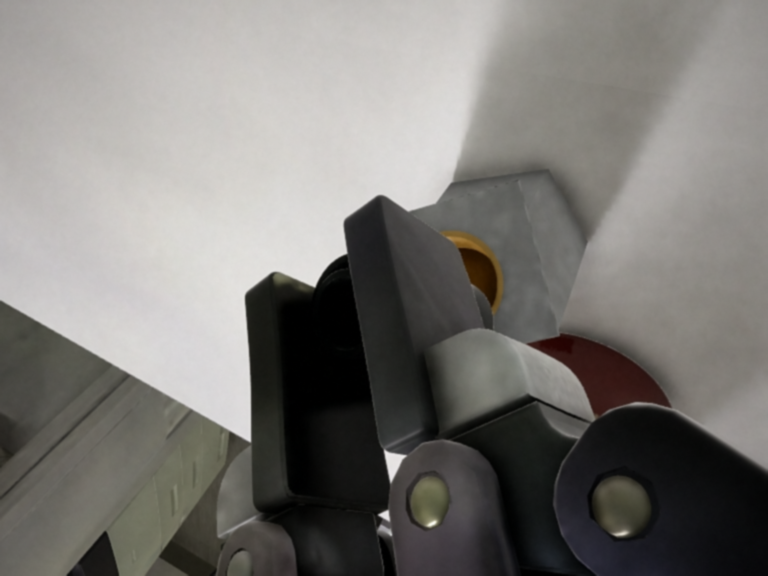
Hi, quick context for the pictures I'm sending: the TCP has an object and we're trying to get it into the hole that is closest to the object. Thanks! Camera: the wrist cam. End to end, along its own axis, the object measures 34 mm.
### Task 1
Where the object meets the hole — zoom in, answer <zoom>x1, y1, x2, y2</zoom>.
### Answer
<zoom>280, 100, 570, 390</zoom>
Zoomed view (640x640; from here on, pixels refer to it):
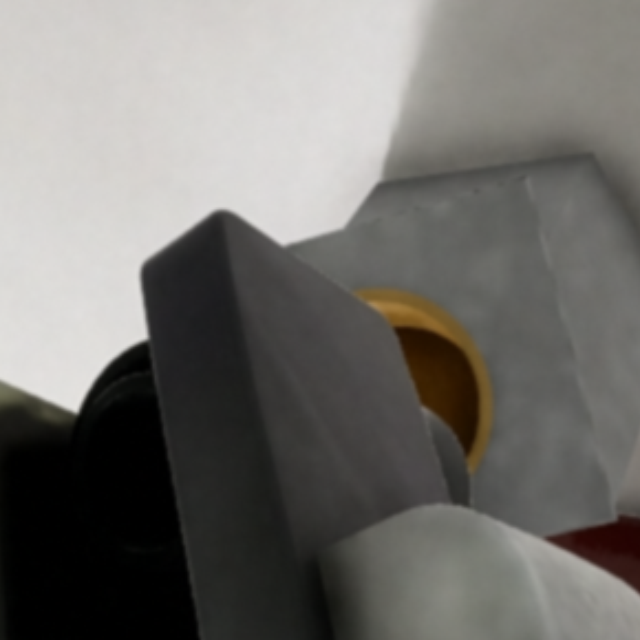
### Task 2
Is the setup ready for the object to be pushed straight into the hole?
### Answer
No. Tilt the object's rear end 23° to the right and 2° toward the bottom of the picture, pivoting on its leading end. Shift the object 5 mm to the left and 10 mm toward the top of the picture. Then slide it straight in.
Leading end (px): (392, 492)
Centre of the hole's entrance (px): (376, 405)
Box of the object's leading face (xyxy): [316, 399, 474, 586]
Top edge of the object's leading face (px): (393, 398)
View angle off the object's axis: 32°
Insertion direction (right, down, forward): [0.26, 0.07, 0.96]
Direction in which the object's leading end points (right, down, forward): [0.62, 0.09, 0.78]
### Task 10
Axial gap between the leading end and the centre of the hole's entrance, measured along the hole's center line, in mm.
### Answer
Unclear from nearly end-on: probably 15 to 30 mm. A look from the side would settle it.
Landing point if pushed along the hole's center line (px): (421, 494)
